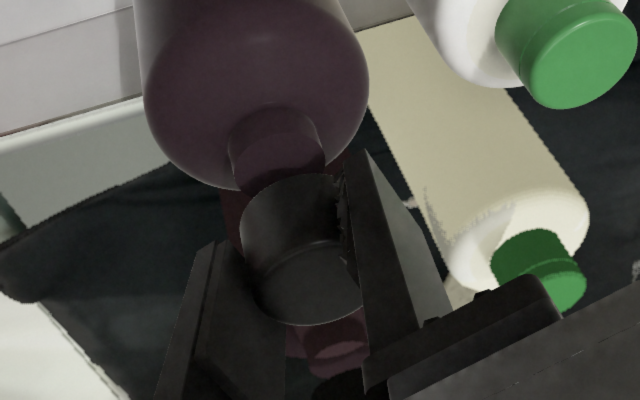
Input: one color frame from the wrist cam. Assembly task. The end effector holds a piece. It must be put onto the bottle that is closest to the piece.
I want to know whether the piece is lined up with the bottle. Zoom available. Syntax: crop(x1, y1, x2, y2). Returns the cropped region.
crop(210, 30, 500, 320)
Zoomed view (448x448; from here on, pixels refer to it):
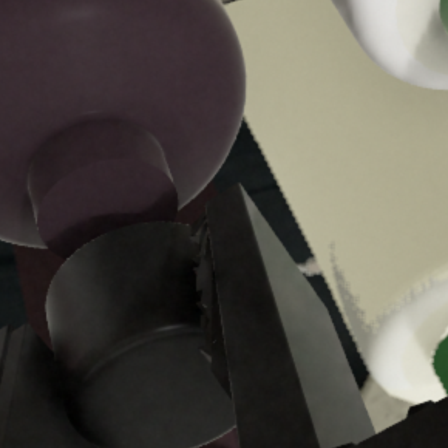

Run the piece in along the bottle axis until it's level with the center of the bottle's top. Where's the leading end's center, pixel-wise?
(123, 231)

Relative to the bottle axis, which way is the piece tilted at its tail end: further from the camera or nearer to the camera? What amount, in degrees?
2° nearer

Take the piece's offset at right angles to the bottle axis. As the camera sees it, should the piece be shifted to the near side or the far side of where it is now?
the near side

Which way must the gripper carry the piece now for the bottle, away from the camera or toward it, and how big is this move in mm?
Toward the camera, 5.2 mm.

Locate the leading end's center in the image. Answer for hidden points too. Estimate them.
(142, 294)

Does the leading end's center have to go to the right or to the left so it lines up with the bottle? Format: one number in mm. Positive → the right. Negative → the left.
-1.7

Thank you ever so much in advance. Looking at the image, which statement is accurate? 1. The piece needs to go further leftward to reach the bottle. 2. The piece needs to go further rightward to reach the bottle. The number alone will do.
1

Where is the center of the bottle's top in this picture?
(108, 214)

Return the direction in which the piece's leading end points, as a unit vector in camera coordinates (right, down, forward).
[-0.22, -0.68, 0.70]
